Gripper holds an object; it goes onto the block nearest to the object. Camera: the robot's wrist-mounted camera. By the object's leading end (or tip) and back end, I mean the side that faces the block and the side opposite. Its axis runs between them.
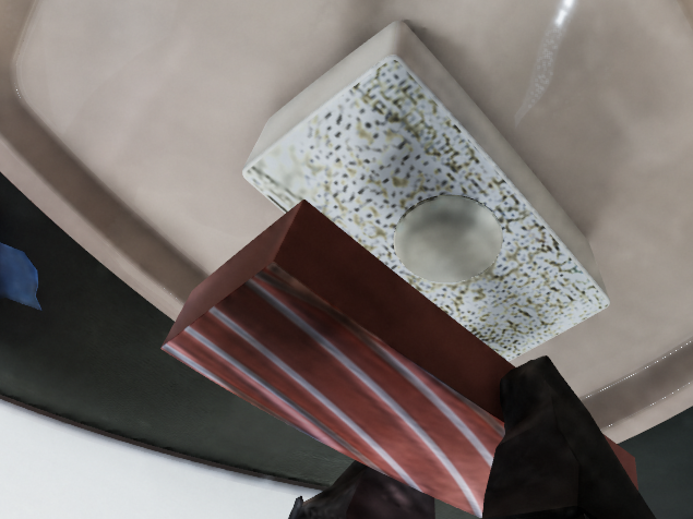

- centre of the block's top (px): (445, 249)
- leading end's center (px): (451, 395)
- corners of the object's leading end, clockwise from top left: (191, 289), (302, 195), (636, 456), (527, 491)
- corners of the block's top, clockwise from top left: (238, 177), (395, 46), (613, 308), (477, 380)
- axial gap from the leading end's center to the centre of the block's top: 32.2 mm
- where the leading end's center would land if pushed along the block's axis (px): (444, 259)
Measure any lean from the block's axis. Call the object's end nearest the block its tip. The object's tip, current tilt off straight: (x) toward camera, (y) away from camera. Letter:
x
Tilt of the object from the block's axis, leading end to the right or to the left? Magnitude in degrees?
right, 5 degrees
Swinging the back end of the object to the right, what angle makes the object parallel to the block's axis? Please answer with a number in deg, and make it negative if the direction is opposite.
5
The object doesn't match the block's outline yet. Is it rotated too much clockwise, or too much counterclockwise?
It's rotated too much counterclockwise.
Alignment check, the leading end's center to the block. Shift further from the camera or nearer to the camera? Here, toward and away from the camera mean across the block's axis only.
nearer
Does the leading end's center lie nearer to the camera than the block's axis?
no
